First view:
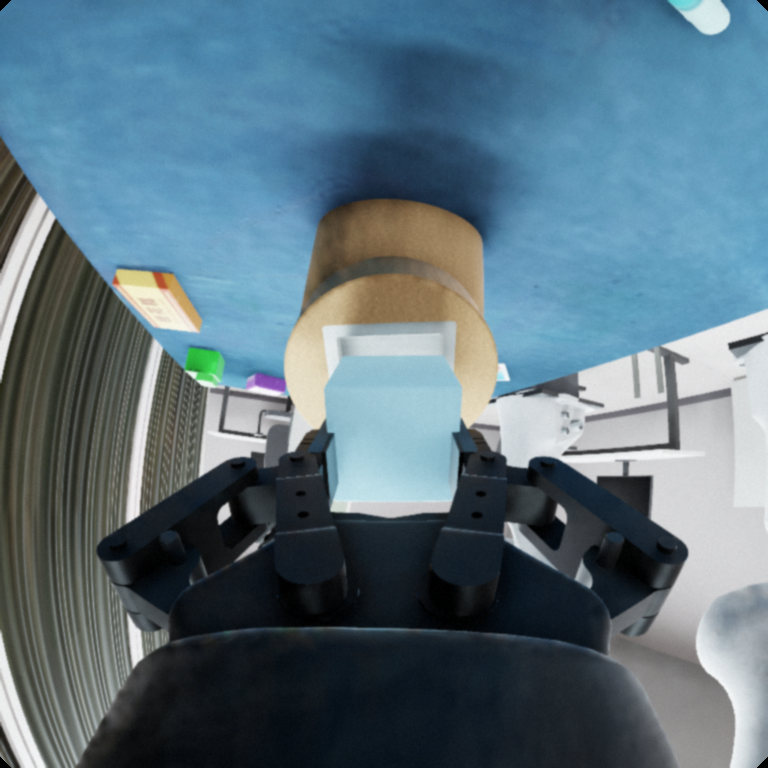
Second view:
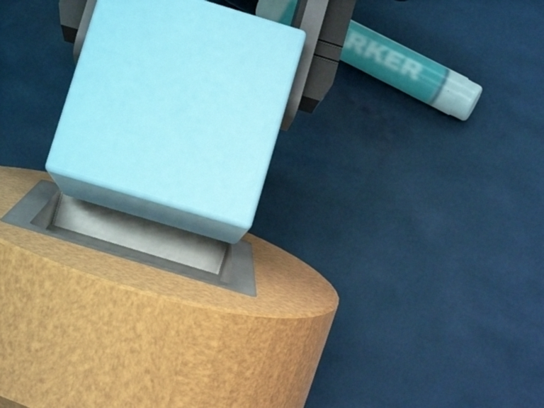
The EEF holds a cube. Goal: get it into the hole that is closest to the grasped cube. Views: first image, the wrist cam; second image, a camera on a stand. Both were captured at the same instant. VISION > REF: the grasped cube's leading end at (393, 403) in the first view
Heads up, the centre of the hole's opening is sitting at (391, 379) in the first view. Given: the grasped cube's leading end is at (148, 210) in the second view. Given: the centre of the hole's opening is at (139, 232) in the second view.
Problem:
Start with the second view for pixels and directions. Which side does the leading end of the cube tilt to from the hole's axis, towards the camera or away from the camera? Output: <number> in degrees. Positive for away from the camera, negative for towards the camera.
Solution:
-17
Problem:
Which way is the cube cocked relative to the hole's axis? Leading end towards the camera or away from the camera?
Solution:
towards
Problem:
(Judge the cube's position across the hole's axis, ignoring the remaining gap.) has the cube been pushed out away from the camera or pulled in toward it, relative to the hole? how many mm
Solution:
pulled in toward the camera, 8.9 mm
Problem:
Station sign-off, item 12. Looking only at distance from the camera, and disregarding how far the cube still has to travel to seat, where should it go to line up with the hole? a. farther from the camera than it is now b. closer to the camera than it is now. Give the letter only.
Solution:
a
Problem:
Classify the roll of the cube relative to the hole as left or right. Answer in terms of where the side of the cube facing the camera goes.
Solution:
left
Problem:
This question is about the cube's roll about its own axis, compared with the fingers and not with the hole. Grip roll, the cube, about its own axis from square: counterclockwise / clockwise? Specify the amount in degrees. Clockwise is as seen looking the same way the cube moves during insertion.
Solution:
0°
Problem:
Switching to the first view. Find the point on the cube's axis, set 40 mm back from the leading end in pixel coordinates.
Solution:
(393, 438)
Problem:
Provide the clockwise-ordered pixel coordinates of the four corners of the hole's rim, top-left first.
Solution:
(336, 337), (443, 333), (439, 417), (346, 420)
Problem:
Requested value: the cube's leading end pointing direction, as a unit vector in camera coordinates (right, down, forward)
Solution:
[0.03, -0.30, 0.95]
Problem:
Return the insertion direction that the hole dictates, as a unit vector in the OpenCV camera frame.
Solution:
[0.01, -0.56, 0.83]
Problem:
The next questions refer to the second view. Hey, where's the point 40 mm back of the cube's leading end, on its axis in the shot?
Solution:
(192, 63)
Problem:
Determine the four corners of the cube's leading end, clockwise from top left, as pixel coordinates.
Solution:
(43, 169), (250, 230), (236, 245), (61, 194)
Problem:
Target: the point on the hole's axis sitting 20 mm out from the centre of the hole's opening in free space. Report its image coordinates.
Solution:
(161, 160)
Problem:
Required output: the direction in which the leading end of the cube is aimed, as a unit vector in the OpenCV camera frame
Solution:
[-0.27, 0.95, -0.13]
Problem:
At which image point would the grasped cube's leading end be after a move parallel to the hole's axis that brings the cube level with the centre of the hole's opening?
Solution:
(139, 240)
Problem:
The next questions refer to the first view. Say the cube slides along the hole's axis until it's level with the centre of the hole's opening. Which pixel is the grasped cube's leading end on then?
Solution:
(393, 394)
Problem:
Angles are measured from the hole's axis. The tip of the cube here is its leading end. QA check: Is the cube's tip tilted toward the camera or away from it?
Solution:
The tip is tilted 17° away from the camera.
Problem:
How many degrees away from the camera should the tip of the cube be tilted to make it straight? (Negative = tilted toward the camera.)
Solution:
-17°
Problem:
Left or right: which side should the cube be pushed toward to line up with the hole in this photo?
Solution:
left
